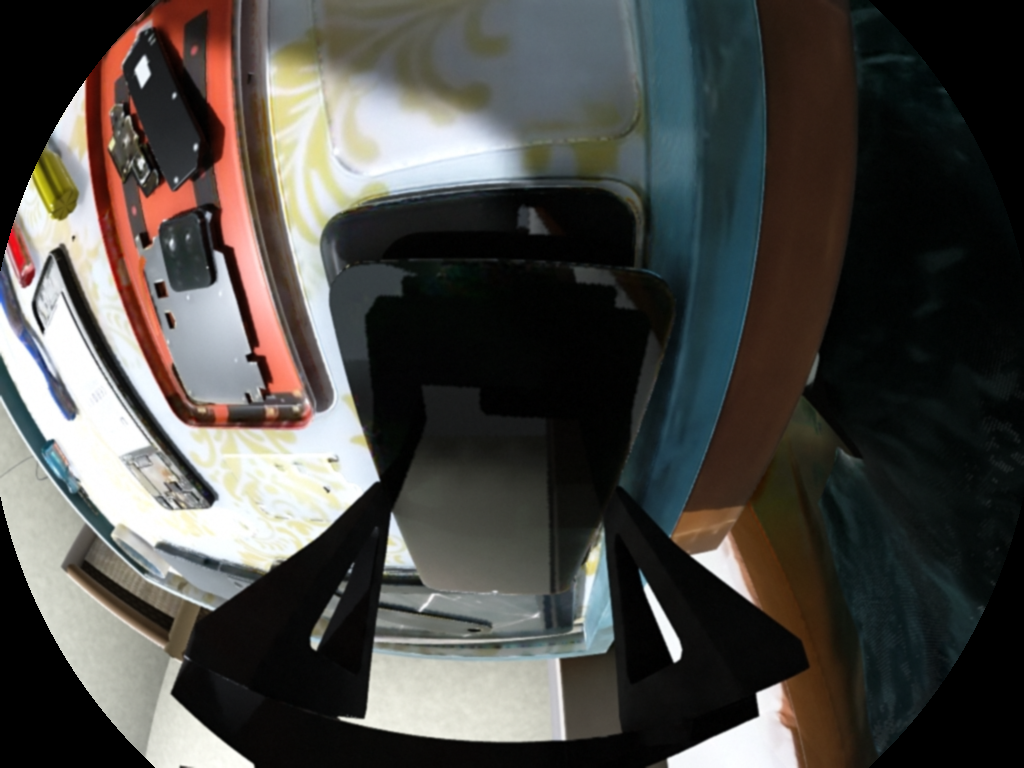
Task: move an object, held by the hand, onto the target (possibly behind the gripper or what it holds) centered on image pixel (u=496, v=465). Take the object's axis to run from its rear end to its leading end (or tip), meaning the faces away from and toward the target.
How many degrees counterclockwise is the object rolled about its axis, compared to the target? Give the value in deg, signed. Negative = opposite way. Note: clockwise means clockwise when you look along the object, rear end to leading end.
-5

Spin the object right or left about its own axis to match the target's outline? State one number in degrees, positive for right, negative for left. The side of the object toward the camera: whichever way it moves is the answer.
-5

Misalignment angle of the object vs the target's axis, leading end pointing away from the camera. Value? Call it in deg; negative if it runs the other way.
-3

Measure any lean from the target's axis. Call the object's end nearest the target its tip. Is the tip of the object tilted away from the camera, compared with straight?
No

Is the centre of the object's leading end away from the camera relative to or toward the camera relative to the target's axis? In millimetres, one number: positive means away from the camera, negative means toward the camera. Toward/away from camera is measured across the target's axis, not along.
+11.7

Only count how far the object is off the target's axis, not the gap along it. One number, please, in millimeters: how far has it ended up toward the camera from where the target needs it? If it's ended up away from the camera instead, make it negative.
-11.7 mm

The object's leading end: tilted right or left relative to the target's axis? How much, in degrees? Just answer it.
Right, 2°

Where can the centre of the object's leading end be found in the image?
(497, 507)

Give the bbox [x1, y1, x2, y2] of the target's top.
[310, 188, 641, 574]

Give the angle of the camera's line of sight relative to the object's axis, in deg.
57°

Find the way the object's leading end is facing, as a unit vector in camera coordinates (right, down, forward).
[0.01, -0.61, 0.80]

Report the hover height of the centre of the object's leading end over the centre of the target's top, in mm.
8.6 mm

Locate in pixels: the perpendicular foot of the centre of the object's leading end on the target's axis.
(496, 485)

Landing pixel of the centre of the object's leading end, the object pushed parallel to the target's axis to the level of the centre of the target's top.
(497, 488)
